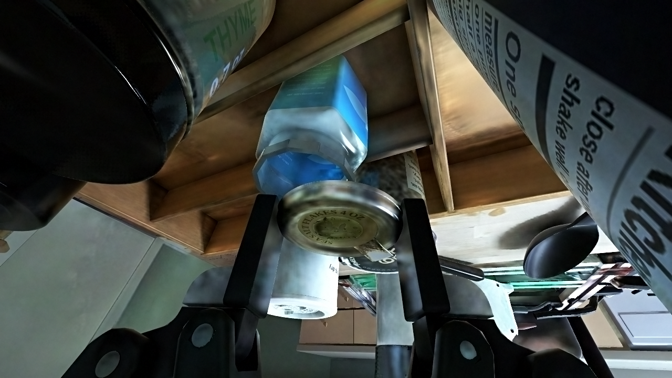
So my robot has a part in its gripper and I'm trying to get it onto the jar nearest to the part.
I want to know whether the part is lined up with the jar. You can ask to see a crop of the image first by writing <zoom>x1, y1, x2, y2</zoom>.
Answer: <zoom>170, 80, 440, 350</zoom>
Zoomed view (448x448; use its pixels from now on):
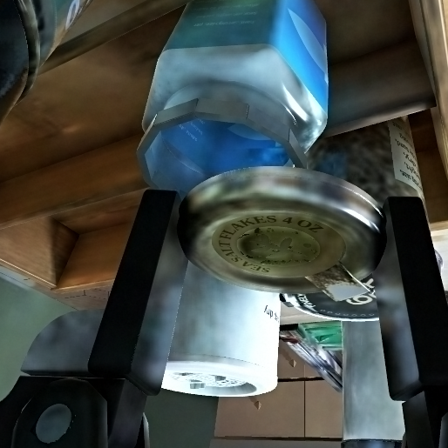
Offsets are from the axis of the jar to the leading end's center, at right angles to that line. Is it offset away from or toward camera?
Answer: Away
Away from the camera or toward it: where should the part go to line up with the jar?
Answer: Toward it
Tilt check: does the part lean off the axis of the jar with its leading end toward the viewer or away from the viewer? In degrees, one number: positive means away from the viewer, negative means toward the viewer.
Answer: -1
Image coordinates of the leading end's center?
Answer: (281, 231)
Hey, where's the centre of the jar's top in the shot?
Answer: (222, 176)
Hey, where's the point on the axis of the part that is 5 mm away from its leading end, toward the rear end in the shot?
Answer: (280, 250)
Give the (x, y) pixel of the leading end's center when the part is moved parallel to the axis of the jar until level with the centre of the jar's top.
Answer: (284, 188)
